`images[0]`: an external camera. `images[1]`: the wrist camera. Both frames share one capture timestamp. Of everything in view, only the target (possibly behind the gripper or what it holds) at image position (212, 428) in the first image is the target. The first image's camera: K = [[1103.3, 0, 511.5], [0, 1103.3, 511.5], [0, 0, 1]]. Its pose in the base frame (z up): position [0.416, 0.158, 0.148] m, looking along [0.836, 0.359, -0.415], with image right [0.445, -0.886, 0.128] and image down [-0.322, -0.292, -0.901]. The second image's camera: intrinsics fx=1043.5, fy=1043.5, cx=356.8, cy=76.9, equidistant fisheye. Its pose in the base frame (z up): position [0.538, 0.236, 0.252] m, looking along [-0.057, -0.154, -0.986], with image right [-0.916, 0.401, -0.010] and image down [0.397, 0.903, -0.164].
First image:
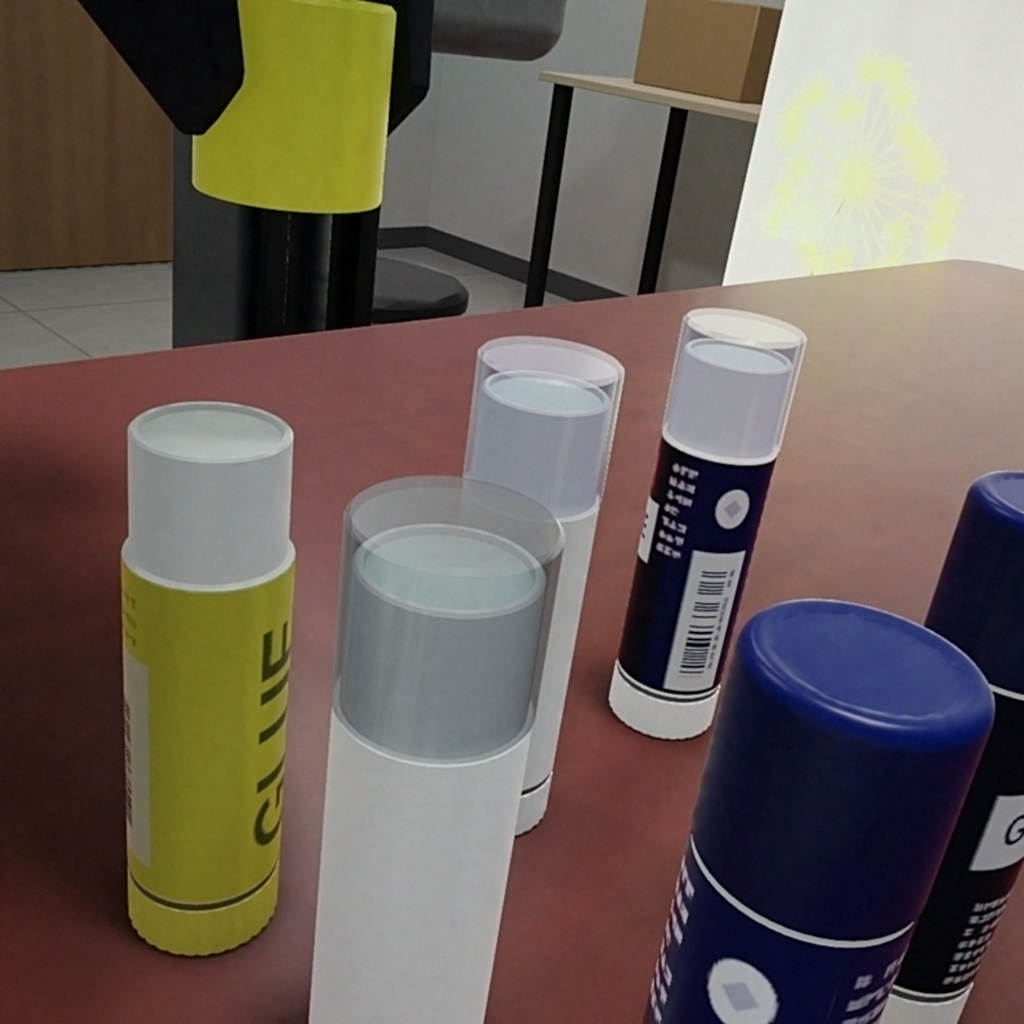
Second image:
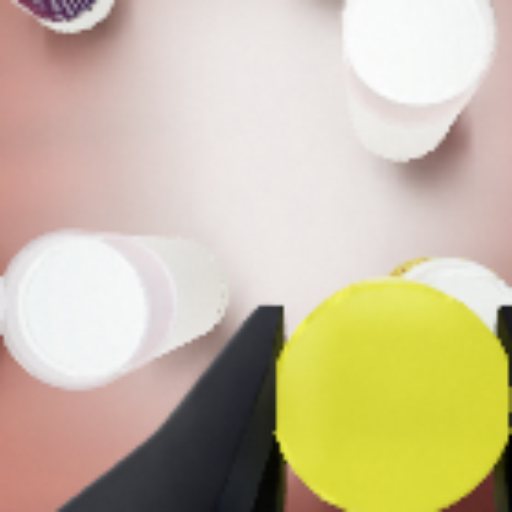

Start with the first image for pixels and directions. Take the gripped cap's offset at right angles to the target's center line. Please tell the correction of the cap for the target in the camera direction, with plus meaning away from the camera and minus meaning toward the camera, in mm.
-7.2 mm

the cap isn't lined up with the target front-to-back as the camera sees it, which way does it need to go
forward, toward the camera
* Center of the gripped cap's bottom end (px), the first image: (288, 192)
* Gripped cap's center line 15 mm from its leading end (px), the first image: (293, 75)
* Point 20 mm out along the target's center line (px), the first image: (214, 288)
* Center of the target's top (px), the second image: (458, 337)
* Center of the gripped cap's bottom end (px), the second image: (388, 375)
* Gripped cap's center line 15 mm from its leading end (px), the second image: (390, 390)
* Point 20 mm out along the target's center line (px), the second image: (471, 349)
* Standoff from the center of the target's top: 32.0 mm
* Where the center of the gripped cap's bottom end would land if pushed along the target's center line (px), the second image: (384, 350)
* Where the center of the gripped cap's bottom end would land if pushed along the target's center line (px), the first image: (278, 413)

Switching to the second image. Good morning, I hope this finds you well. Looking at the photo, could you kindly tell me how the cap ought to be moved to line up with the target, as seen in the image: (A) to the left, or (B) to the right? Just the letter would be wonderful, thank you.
B

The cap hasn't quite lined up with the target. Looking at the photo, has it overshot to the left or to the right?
It has overshot to the left.
